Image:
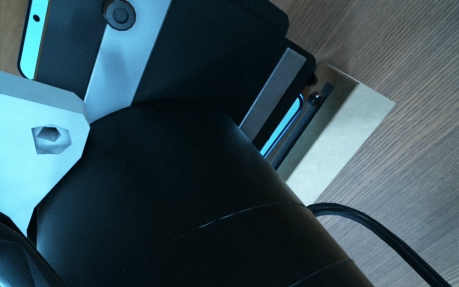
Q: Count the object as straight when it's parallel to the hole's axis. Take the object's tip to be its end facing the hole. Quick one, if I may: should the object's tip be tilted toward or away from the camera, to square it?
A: Toward
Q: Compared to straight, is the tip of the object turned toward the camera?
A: No
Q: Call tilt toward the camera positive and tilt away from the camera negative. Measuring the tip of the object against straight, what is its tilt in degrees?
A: -3°
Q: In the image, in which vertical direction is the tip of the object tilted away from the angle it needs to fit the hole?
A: Down
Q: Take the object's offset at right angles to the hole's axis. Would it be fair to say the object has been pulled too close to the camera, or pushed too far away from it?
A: pushed
